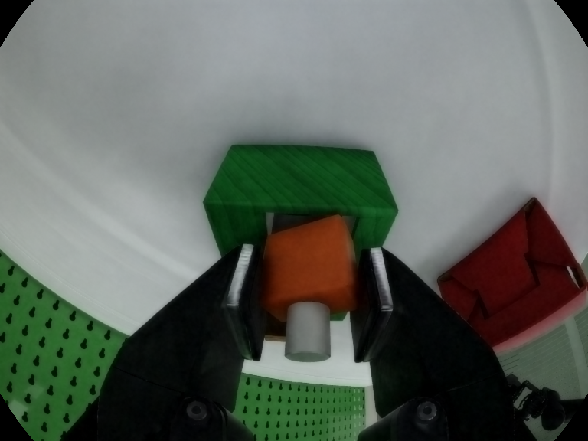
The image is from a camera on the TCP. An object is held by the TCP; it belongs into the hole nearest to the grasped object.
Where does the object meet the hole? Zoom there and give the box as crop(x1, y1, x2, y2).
crop(180, 160, 430, 410)
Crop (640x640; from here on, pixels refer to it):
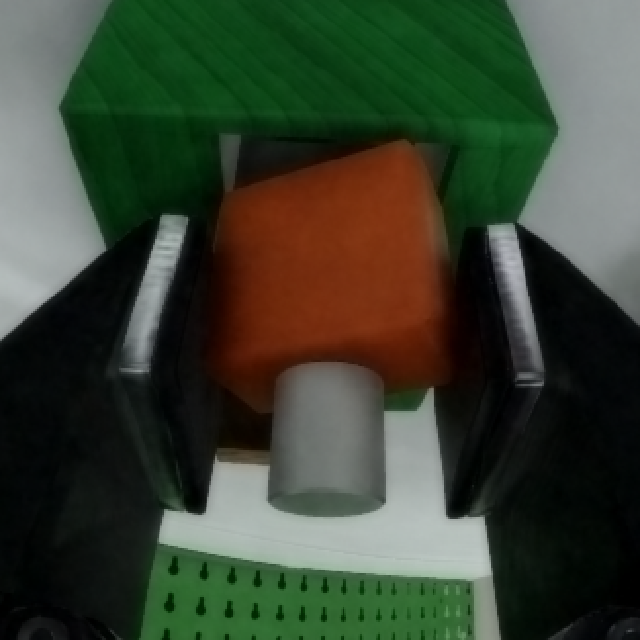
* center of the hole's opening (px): [331, 191]
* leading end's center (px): [331, 195]
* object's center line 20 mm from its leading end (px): [329, 345]
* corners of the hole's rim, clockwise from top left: [215, 136], [455, 147], [427, 236], [224, 228]
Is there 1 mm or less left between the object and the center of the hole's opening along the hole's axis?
yes
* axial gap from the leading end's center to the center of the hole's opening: 0.001 m
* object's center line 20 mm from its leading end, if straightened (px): [330, 349]
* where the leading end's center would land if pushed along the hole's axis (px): [331, 191]
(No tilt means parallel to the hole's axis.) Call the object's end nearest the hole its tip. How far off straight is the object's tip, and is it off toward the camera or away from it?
3°, away from the camera
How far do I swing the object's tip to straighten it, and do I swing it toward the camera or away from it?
3°, toward the camera
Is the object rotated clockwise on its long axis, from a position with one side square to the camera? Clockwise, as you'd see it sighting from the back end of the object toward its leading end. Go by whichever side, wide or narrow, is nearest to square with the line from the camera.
no
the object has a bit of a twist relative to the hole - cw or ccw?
ccw
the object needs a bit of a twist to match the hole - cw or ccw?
cw
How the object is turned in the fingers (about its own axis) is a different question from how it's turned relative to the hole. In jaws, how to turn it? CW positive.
+25°
